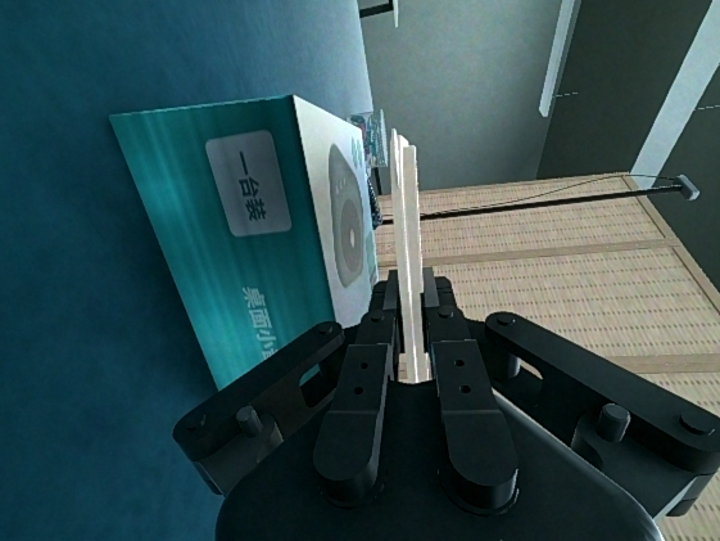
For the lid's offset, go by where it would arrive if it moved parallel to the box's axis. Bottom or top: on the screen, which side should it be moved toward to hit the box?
top

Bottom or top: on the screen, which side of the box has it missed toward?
bottom
